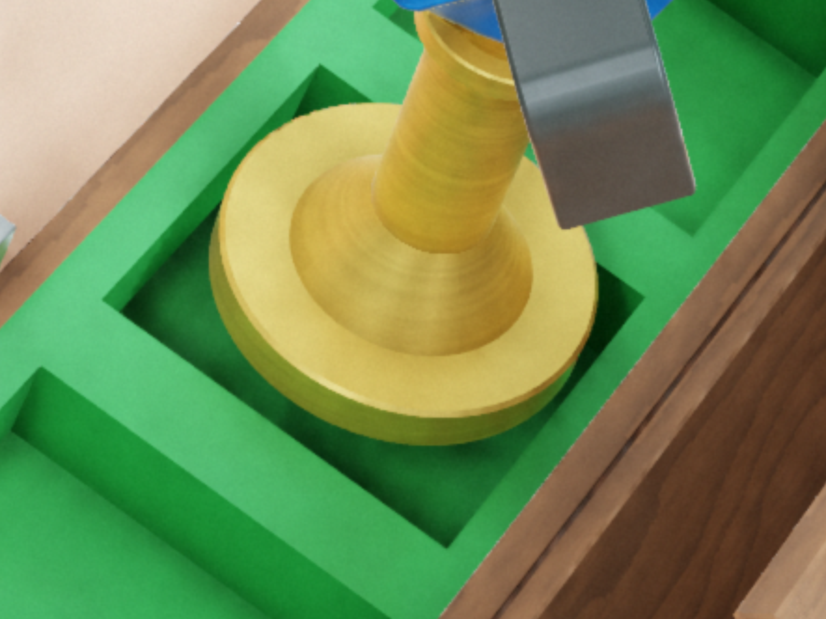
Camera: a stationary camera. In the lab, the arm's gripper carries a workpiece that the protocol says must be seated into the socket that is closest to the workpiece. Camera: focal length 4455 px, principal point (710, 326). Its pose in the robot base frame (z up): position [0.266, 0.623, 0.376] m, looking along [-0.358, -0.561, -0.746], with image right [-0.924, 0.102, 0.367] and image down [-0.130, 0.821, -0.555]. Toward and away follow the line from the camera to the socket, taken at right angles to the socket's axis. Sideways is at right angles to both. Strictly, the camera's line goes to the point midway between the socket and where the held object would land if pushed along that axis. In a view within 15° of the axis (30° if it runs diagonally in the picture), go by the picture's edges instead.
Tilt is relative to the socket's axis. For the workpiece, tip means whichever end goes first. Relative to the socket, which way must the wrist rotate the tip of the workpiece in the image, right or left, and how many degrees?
Left, 4 degrees

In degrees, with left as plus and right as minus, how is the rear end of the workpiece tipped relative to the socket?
+4°

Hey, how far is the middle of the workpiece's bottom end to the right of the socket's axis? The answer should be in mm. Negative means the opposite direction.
1.0

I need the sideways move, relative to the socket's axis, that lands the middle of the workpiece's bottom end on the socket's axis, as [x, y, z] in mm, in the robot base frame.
[1.1, 0.2, 0.0]

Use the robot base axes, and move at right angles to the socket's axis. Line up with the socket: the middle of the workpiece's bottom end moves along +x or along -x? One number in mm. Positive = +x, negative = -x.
1.1

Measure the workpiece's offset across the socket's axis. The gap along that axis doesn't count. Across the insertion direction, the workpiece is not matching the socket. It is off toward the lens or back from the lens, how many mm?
Back from the lens, 0.7 mm.

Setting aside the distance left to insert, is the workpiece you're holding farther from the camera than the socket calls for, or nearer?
Farther

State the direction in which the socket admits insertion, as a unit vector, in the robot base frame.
[0.00, 0.00, -1.00]

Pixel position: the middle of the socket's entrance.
(381, 298)

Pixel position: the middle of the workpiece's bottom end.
(397, 287)

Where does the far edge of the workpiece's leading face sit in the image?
(468, 160)

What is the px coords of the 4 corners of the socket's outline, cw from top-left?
(319, 61), (647, 297), (447, 552), (98, 300)

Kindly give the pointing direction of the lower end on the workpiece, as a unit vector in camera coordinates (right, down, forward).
[-0.29, 0.58, 0.76]

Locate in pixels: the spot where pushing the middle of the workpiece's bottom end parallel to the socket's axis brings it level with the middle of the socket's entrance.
(391, 298)

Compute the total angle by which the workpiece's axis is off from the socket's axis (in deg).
4°
